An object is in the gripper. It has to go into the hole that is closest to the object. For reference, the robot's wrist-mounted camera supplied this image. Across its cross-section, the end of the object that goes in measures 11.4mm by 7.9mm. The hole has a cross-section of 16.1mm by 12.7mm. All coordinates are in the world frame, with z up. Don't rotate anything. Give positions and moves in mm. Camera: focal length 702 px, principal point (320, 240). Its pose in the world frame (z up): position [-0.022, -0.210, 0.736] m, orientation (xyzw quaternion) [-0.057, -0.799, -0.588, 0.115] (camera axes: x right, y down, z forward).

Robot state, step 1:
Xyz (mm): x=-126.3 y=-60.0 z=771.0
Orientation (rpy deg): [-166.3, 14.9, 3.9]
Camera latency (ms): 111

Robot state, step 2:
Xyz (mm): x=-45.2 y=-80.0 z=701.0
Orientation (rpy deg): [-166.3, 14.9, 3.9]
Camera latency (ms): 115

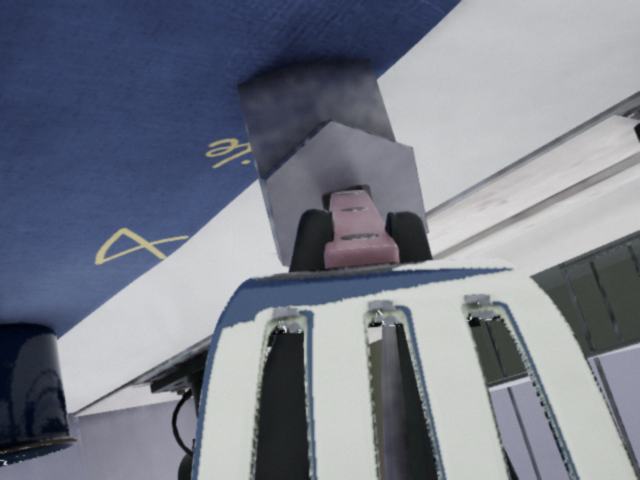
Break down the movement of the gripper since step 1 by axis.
x=81.1 y=-20.0 z=-70.0
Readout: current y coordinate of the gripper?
-80.0 mm
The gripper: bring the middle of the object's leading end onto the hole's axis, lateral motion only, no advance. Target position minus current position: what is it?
x=0.5 y=0.6 z=1.4
